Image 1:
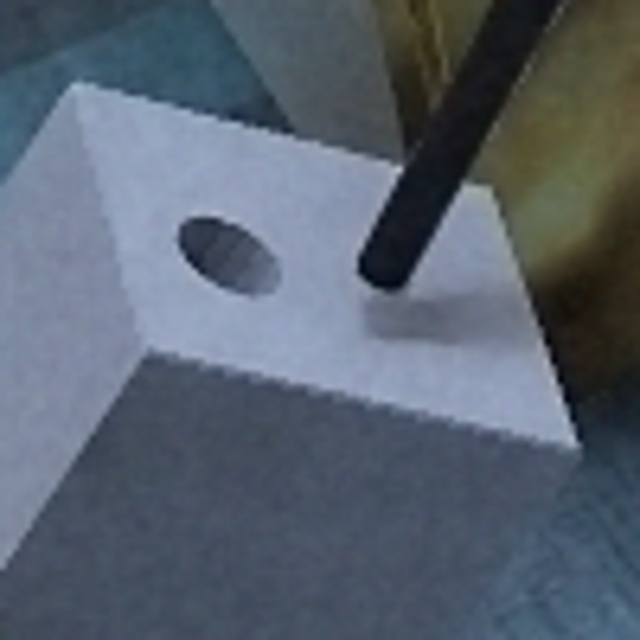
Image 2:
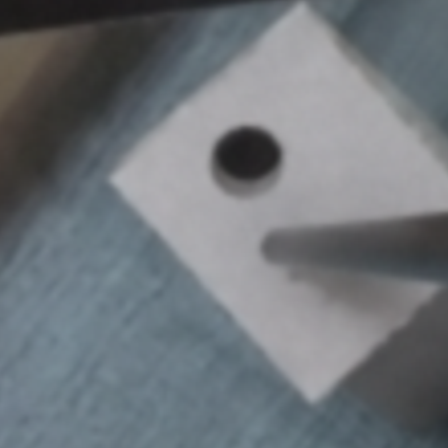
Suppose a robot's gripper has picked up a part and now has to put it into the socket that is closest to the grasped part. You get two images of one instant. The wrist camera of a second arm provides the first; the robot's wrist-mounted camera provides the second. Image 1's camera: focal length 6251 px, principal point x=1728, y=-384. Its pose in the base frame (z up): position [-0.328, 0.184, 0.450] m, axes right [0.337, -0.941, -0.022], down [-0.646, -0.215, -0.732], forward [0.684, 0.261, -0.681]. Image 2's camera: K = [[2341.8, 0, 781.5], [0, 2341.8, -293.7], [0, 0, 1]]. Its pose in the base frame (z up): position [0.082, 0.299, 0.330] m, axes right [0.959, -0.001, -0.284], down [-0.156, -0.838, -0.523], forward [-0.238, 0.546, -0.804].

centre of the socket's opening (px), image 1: x=229, y=256
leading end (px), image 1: x=376, y=281
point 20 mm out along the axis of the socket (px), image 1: x=353, y=71
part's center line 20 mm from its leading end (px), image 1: x=491, y=69
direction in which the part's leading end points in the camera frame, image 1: [-0.49, 0.86, 0.17]
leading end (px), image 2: x=277, y=246
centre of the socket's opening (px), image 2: x=246, y=162
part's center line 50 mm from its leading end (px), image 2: x=358, y=247
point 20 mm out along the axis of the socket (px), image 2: x=244, y=179
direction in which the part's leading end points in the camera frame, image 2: [-0.37, 0.21, 0.91]
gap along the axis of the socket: 3.8 mm
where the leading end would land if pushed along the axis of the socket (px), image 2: x=277, y=242
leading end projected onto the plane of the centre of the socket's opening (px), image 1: x=353, y=316
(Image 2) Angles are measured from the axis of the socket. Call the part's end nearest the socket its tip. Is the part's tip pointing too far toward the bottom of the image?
Yes
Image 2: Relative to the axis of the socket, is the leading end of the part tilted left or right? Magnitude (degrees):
left, 10 degrees
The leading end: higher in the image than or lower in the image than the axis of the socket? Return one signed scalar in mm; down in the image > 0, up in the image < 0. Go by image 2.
+10.2
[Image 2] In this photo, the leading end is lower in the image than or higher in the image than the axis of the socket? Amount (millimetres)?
lower, 10.2 mm
